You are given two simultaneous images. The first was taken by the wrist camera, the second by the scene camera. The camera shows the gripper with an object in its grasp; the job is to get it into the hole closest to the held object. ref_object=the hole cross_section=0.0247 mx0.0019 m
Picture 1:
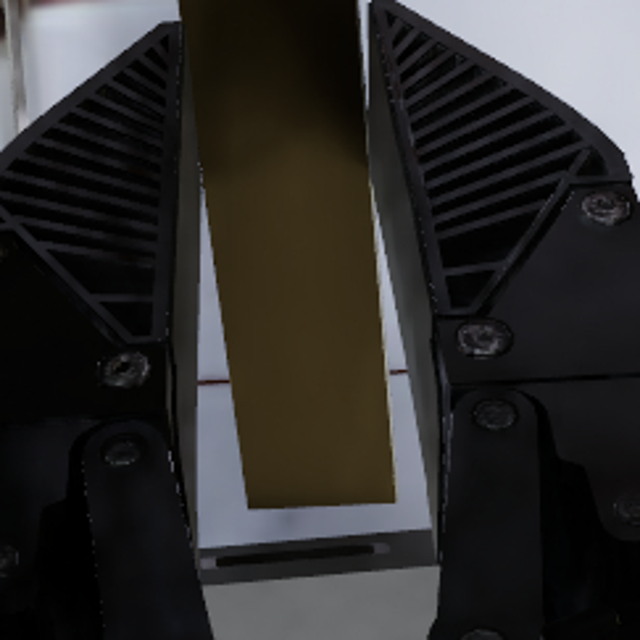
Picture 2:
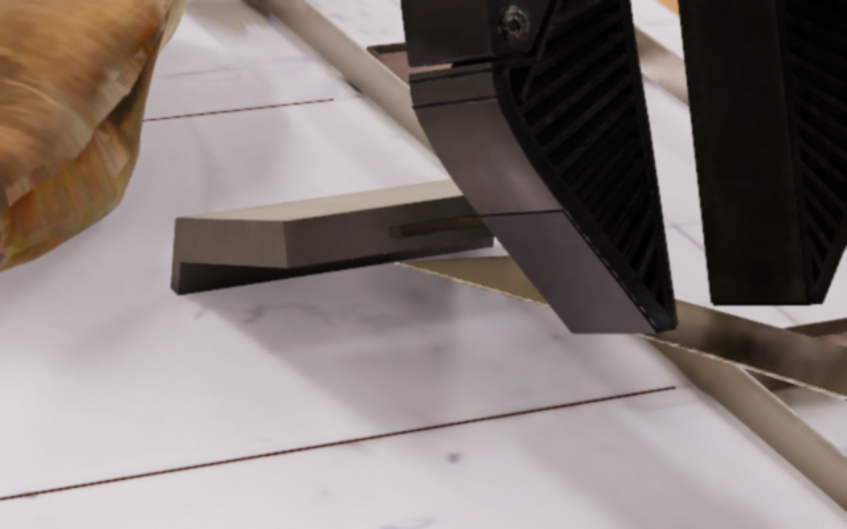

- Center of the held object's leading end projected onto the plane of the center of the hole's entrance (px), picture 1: (324, 525)
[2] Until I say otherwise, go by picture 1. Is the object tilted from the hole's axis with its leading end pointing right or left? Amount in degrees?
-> Right, 1 degree
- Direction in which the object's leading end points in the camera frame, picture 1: [0.09, 0.88, 0.46]
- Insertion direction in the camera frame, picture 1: [0.05, 0.82, 0.57]
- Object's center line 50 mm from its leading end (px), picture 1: (292, 224)
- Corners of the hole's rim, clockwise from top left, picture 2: (399, 226), (523, 208), (524, 218), (401, 237)
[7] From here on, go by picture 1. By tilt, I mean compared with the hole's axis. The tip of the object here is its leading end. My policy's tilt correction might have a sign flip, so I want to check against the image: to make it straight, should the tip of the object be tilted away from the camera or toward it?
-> The tip should be tilted away from the camera.
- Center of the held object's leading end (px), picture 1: (323, 505)
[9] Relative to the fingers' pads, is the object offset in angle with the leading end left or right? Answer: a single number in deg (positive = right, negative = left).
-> 2
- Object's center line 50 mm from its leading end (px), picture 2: (620, 309)
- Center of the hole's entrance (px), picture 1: (295, 555)
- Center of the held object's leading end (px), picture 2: (454, 260)
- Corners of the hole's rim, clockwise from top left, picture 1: (215, 557), (374, 544), (375, 553), (215, 566)
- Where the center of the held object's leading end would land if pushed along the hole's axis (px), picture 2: (441, 259)
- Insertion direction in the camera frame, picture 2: [-0.49, -0.02, 0.87]
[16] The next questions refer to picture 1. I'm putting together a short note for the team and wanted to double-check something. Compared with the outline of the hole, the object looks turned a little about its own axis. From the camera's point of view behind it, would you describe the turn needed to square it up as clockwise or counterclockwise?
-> Counterclockwise
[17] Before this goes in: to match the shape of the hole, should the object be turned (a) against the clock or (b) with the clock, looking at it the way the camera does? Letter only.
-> a
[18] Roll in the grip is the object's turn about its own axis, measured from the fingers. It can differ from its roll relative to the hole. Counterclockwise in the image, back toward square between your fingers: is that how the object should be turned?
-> Yes
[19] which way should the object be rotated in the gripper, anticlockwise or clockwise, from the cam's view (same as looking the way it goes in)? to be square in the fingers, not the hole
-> anticlockwise
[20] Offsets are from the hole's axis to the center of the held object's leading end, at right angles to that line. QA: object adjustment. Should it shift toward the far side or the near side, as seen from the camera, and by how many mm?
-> Near side, 5.8 mm
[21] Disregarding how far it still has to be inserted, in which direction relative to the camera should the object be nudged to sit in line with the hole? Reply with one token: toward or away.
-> toward
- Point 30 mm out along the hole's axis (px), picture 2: (553, 224)
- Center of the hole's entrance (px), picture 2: (462, 222)
